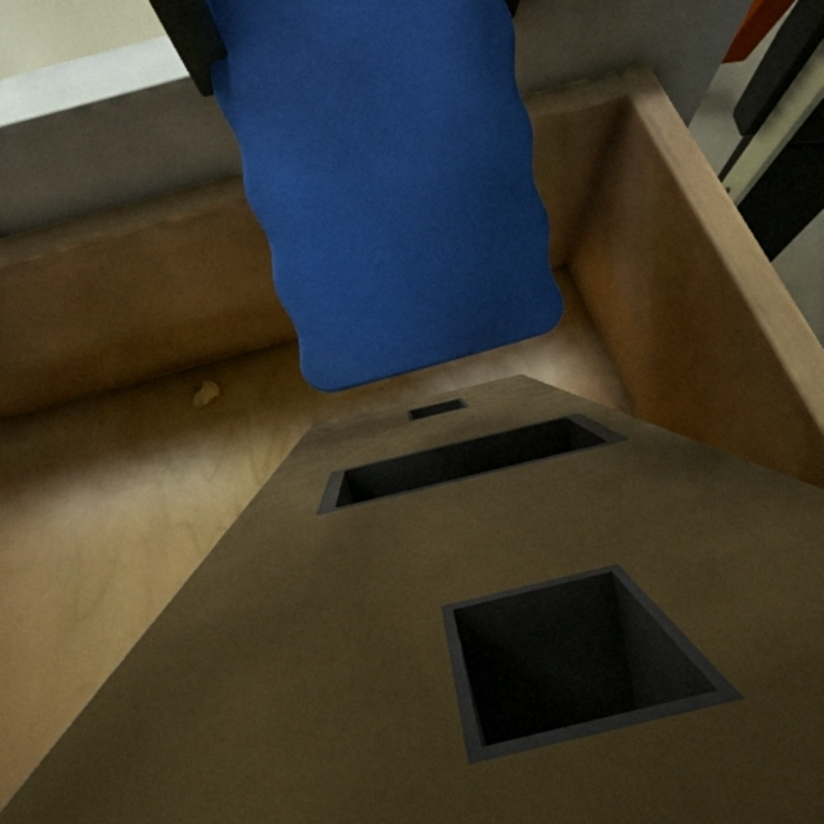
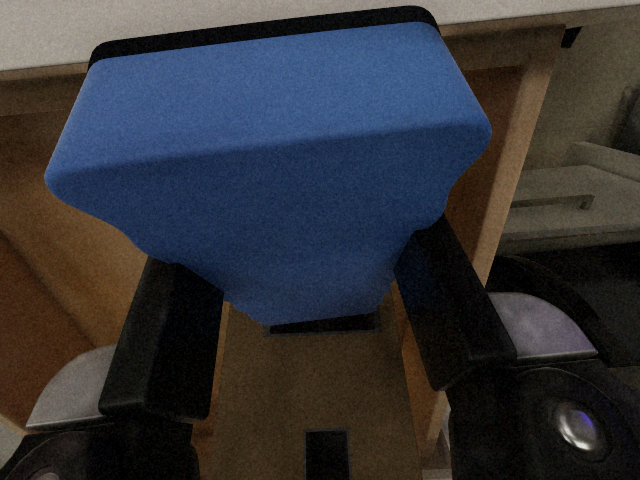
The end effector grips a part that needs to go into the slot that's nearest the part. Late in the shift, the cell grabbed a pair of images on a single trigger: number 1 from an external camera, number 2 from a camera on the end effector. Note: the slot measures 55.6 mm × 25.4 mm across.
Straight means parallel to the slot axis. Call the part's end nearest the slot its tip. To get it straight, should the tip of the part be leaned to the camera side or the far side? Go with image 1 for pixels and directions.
Lean it 3° to the camera side.
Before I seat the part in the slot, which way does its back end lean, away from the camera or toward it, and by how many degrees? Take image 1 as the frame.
Toward the camera, by 3 degrees.
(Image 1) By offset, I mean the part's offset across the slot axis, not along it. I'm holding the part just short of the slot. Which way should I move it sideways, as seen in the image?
Right.
